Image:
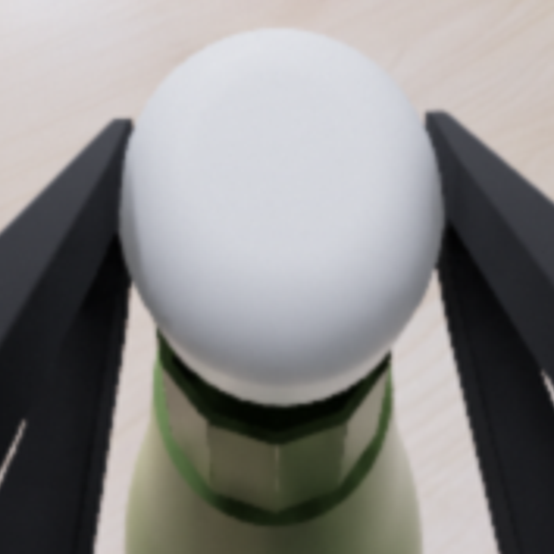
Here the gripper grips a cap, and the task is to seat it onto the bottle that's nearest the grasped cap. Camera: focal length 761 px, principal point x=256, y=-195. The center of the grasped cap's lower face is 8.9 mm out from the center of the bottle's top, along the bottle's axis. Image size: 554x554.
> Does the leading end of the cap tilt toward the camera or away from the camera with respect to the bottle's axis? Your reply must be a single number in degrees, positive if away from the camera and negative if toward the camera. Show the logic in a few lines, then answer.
If it were straight, the cap would be seen about 29° from end-on
It's seen about 14° from end-on
Its rear end leans 29 - 14 = 15° toward the camera, so its leading end points away from the camera
=> 15
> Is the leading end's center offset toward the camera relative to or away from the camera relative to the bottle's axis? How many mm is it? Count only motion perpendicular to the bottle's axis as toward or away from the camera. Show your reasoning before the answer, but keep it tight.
Leading end at x=279, y=225, bottle at x=273, y=292
Gap along the axis ≈ 8.9 mm
Pushed straight on, it lands at x=278, y=256
Its miss has a component of 36.2 px away from the camera
Scale that way ≈ 6.74 px/mm
Offset = 36.2 / 6.74 = 5.4 mm
=> 5.4 mm away
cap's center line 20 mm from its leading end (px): x=281, y=184
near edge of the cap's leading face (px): x=274, y=405
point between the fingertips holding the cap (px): x=279, y=149
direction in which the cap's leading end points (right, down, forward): [0.01, 0.68, 0.73]
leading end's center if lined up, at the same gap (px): x=274, y=262
